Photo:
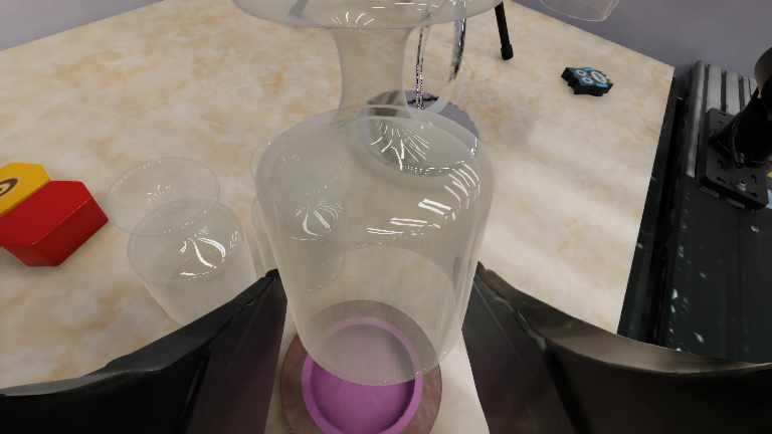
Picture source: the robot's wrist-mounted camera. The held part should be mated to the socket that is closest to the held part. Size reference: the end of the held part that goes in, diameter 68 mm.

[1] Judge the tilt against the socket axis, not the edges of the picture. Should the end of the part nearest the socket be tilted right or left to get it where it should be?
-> left
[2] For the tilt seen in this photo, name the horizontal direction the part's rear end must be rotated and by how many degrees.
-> Right, 9°
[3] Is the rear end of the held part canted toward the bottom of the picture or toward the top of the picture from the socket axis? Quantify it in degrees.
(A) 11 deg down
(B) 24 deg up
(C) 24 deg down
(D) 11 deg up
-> D
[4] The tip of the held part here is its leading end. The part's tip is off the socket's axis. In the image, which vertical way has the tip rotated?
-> Down
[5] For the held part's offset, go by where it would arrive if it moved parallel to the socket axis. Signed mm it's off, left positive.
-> 4.9 mm
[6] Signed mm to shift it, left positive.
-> -4.9 mm
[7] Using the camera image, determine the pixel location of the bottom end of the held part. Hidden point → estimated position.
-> (379, 302)
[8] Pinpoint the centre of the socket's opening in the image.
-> (363, 374)
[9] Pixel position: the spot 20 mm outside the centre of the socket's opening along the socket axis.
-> (366, 366)
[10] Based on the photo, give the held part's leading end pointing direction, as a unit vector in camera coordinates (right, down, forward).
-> [0.01, 0.75, 0.66]
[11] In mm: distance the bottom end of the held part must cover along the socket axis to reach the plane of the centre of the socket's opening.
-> Can't tell exactly from nearly end-on: probably 108 to 135 mm. A look from the side would settle it.
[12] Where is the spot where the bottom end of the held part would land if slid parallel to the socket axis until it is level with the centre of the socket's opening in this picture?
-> (356, 374)
